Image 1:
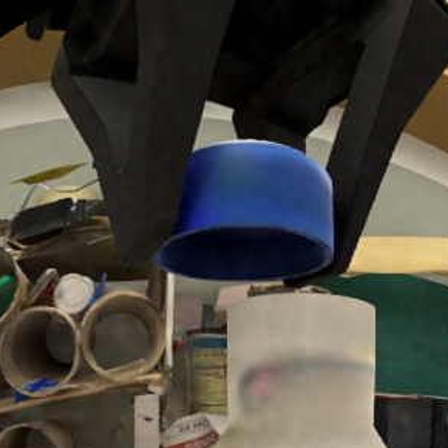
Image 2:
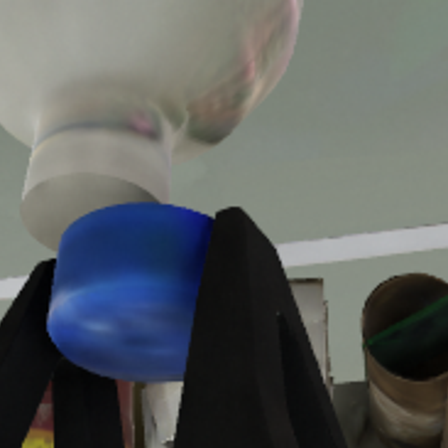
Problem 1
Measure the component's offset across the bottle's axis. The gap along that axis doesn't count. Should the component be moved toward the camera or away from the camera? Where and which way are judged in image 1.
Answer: away from the camera

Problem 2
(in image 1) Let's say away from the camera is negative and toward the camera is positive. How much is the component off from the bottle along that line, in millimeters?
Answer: +3.2 mm

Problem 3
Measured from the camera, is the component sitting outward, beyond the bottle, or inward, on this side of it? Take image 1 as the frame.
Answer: Inward

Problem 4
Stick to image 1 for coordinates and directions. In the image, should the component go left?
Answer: No

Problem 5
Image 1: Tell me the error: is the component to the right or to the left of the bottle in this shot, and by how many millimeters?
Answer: To the left, 9.5 millimeters
